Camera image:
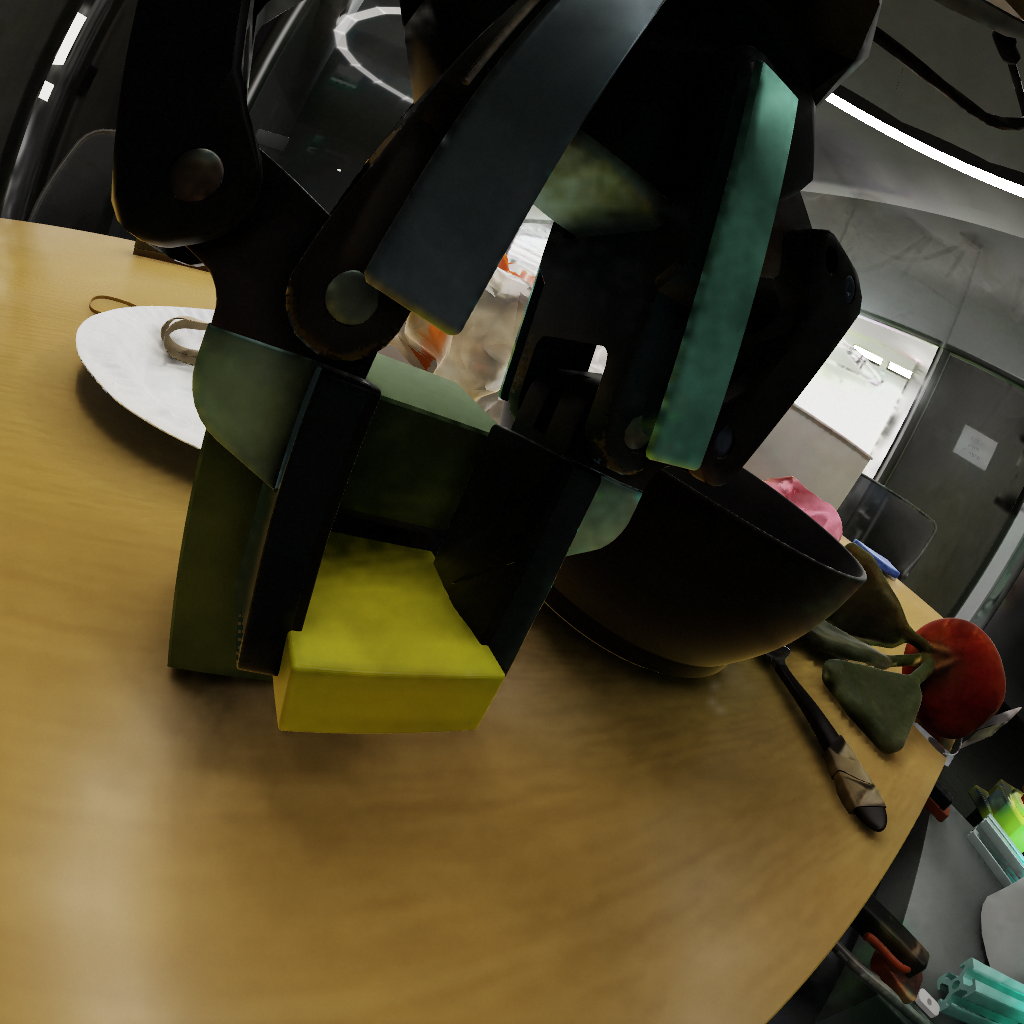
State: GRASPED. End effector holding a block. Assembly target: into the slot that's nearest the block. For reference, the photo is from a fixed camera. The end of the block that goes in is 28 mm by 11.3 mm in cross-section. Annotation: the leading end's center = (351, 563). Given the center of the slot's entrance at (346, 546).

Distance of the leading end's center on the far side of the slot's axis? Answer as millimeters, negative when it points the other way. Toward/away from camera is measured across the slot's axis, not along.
-0.4
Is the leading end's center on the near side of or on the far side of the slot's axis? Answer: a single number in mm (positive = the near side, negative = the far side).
0.4
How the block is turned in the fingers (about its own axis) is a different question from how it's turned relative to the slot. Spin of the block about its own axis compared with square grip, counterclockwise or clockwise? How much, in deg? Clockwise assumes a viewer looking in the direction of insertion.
Counterclockwise, 3 degrees
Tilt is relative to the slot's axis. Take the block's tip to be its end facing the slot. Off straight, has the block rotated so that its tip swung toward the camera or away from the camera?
Away from the camera
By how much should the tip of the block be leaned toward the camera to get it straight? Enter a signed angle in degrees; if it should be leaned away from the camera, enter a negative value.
4°
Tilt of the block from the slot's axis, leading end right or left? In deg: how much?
Left, 1 degree
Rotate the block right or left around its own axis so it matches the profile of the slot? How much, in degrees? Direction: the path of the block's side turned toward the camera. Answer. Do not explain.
Right, 1 degree
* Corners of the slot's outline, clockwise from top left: (278, 500), (430, 534), (405, 585), (261, 559)
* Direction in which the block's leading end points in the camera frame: [-0.42, -0.46, 0.78]
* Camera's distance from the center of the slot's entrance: 9.3 cm
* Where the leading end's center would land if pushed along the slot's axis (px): (346, 545)
